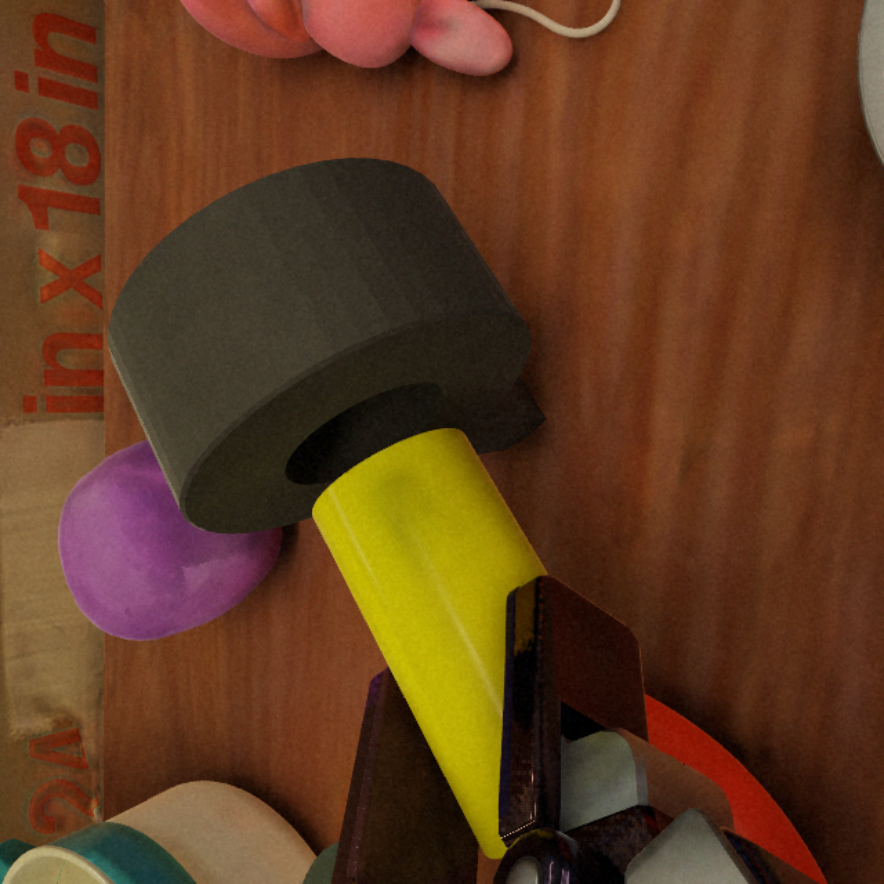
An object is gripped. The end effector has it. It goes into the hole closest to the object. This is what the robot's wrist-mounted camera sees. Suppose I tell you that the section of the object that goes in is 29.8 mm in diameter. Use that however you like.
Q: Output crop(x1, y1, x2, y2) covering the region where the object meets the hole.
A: crop(170, 270, 630, 730)
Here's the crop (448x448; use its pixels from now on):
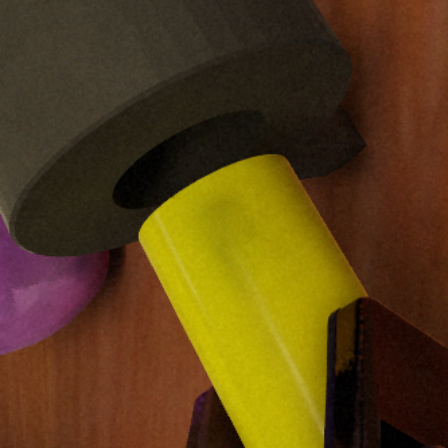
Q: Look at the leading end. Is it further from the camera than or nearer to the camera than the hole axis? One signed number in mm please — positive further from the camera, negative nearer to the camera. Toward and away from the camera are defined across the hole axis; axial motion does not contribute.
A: +1.7
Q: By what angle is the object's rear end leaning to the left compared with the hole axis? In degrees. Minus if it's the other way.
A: 0
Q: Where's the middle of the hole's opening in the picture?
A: (193, 162)
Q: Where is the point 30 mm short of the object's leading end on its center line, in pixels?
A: (296, 351)
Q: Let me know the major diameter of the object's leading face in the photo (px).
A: 168 px
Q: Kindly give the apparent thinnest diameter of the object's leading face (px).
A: 47 px
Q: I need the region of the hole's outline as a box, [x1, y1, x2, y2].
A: [112, 110, 269, 208]
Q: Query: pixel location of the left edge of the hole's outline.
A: (115, 204)
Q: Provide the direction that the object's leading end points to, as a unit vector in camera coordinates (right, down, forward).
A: [-0.48, -0.83, 0.28]
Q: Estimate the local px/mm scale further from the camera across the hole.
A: 1.9
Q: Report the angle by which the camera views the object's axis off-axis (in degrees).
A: 74 degrees
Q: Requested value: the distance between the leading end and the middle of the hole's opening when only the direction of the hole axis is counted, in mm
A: 7.5 mm
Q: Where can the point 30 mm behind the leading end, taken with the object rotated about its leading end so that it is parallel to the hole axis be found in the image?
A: (297, 350)
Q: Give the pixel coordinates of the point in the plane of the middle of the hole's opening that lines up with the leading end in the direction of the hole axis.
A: (194, 164)
